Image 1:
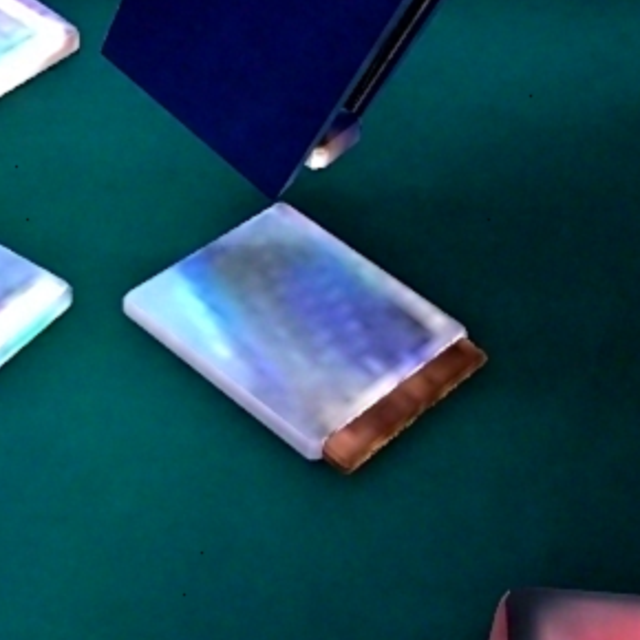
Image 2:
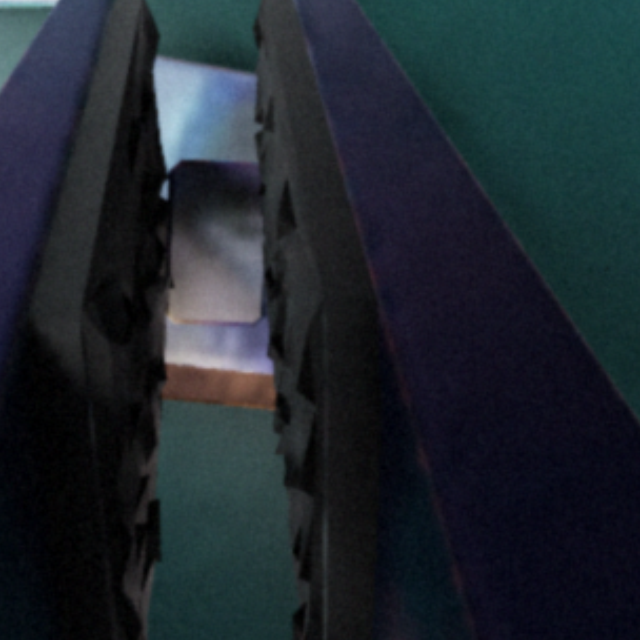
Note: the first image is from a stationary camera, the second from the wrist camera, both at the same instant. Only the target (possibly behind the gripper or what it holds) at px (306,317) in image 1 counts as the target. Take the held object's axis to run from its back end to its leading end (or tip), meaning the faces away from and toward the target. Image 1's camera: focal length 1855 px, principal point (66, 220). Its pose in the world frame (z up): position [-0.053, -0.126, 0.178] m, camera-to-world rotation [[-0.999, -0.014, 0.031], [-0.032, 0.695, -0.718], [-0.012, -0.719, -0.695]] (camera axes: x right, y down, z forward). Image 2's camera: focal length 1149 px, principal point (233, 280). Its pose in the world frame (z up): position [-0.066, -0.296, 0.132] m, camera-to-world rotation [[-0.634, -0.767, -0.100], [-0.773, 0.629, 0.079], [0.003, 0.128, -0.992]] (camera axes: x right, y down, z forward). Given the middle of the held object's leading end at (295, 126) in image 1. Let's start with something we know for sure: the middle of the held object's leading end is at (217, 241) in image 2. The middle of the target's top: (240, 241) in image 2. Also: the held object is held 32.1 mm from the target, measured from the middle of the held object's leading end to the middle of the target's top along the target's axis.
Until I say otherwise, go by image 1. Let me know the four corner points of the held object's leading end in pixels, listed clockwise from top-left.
(226, 117), (273, 83), (364, 136), (318, 172)
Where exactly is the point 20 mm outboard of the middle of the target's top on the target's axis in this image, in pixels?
(318, 203)
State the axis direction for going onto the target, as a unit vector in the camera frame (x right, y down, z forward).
[0.01, 0.72, 0.70]
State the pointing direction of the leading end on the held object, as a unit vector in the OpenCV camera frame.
[0.00, 0.72, 0.70]
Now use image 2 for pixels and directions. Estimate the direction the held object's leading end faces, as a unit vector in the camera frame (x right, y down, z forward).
[-0.01, -0.14, 0.99]
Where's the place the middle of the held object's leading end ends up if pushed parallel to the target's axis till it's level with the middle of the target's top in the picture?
(221, 214)
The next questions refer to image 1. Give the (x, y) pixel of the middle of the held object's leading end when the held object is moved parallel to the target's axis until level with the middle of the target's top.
(276, 315)
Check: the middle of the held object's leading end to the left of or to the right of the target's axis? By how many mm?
Left, 4 mm
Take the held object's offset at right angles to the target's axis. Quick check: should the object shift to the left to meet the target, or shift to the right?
It should shift to the right.
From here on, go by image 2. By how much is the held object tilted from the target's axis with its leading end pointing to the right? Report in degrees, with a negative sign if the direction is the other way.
0
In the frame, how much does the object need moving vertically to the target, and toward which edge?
3 mm, toward the bottom edge
